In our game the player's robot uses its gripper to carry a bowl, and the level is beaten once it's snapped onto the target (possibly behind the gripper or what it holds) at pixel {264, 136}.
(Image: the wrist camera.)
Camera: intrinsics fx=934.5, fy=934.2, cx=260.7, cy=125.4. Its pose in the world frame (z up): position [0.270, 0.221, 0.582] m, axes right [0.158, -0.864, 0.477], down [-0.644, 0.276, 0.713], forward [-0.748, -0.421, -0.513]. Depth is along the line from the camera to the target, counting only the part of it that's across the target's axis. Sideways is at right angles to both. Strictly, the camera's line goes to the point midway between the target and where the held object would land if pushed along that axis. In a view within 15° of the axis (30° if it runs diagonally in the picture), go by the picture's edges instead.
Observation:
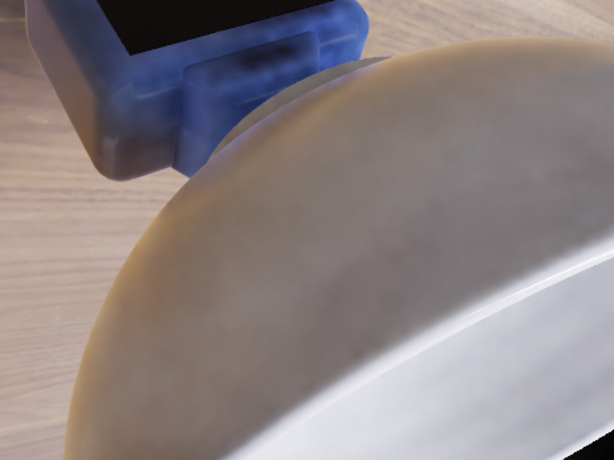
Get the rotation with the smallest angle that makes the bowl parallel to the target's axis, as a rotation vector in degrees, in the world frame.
[5, 2, 0]
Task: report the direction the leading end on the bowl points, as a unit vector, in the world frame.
[0.03, -0.09, -1.00]
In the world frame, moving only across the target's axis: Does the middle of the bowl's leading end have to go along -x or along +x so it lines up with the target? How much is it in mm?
4 mm -x
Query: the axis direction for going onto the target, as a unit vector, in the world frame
[0.00, 0.00, -1.00]
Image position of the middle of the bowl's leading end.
(323, 150)
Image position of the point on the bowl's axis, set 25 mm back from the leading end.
(379, 250)
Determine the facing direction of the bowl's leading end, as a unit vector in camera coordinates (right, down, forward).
[-0.40, -0.76, 0.52]
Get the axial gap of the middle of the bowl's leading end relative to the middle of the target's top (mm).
10
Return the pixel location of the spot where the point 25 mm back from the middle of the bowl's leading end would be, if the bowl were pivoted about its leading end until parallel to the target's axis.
(390, 244)
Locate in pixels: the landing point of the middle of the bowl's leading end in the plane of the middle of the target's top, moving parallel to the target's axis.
(297, 114)
